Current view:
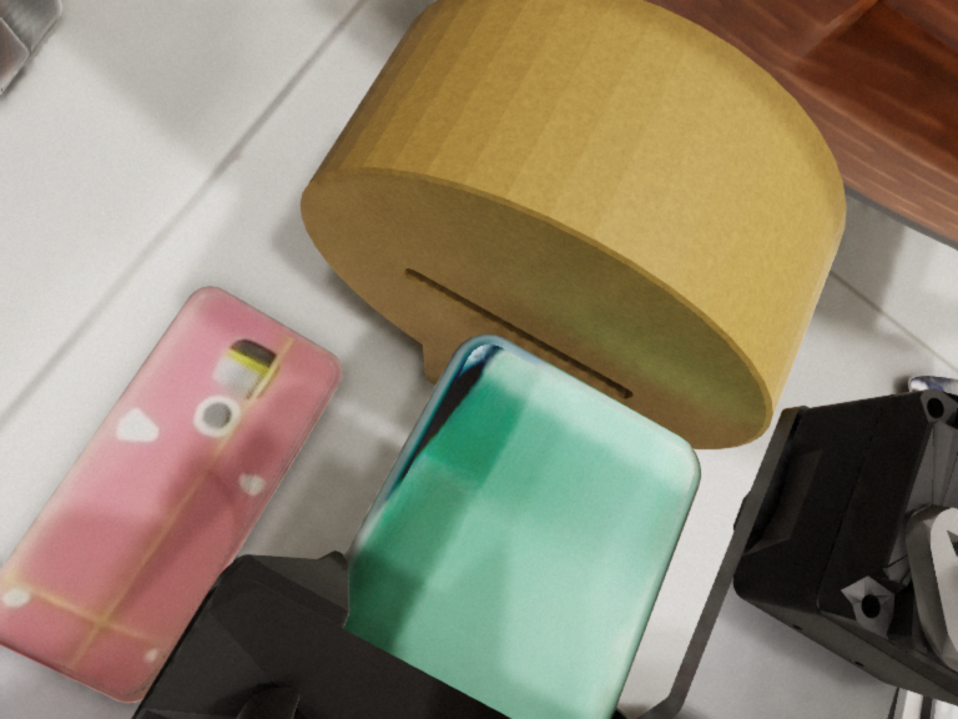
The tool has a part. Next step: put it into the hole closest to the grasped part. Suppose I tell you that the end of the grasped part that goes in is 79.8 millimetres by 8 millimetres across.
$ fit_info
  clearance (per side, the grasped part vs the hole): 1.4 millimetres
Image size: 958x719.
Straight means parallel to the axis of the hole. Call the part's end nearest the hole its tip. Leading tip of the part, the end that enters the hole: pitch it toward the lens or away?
Toward the lens
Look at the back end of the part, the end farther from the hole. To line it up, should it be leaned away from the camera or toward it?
Away
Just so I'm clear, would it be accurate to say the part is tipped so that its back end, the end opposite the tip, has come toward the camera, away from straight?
Yes
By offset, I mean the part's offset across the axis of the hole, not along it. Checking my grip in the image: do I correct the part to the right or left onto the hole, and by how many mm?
Left, 26.4 mm
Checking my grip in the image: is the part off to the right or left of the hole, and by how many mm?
Right, 26.4 mm
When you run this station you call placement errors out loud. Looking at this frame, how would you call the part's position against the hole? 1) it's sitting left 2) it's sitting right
2
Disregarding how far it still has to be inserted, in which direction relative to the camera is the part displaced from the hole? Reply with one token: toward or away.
toward
